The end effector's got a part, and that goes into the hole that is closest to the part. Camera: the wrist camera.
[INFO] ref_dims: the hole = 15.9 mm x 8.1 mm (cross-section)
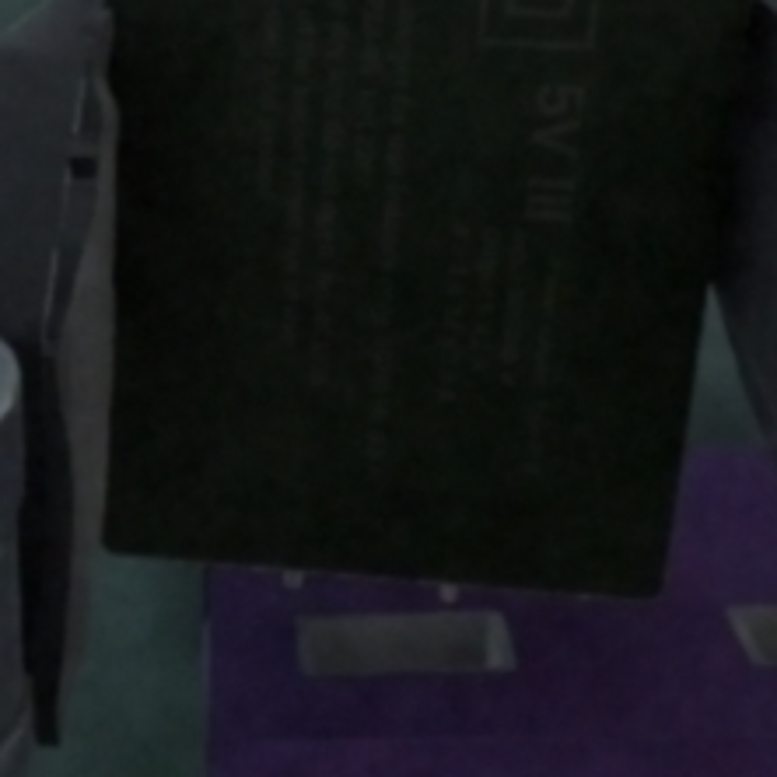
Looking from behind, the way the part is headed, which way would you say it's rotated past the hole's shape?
Clockwise.
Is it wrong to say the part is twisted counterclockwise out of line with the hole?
Yes
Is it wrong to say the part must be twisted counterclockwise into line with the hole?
No
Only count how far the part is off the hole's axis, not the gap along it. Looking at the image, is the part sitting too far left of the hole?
Yes
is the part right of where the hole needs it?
no
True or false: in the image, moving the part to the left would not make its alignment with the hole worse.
False
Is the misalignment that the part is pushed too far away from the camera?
No
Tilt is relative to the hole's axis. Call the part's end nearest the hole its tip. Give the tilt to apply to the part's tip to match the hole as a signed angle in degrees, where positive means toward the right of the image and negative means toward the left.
+3°
